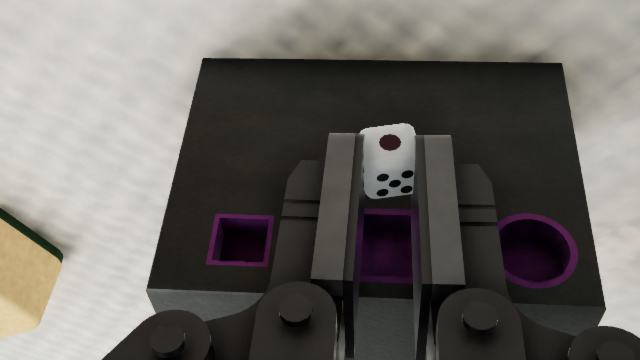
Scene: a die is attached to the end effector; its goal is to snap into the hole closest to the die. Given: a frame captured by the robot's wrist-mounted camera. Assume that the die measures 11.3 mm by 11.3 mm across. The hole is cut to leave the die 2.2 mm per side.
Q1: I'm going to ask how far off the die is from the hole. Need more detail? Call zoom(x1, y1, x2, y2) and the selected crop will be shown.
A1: zoom(250, 80, 460, 290)
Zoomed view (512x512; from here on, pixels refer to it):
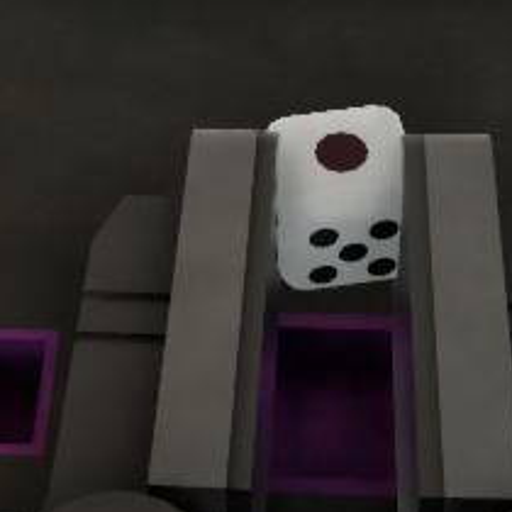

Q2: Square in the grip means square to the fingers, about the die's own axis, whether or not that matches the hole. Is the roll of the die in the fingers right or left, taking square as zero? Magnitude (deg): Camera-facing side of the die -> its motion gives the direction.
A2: 11° right

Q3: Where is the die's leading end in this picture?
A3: (338, 241)

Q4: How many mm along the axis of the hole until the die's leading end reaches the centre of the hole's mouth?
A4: 16 mm

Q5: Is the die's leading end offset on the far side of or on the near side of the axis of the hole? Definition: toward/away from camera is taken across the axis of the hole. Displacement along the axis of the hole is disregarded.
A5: Far side

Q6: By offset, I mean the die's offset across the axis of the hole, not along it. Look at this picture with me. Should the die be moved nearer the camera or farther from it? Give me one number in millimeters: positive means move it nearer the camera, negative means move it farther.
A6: +5 mm

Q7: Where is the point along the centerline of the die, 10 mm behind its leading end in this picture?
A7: (341, 162)

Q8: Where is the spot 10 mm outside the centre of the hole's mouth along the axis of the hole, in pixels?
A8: (329, 334)

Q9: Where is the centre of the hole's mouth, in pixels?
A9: (327, 400)

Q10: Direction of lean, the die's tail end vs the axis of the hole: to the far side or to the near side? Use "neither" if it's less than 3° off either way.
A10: neither

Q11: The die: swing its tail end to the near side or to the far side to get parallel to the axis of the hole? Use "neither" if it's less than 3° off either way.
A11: neither

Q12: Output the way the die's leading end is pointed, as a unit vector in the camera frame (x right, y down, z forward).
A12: [0.05, 0.61, 0.79]

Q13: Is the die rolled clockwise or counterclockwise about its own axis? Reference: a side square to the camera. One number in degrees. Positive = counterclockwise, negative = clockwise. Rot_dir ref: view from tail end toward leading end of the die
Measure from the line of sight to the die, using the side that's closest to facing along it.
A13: 12

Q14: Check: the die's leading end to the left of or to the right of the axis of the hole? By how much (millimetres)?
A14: 1 mm right

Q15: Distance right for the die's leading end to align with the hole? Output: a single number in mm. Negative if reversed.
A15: -1

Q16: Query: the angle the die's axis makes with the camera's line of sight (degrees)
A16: 38

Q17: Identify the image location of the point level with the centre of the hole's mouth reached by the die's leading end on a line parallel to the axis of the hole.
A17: (334, 350)

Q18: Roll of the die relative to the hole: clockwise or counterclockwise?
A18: Counterclockwise
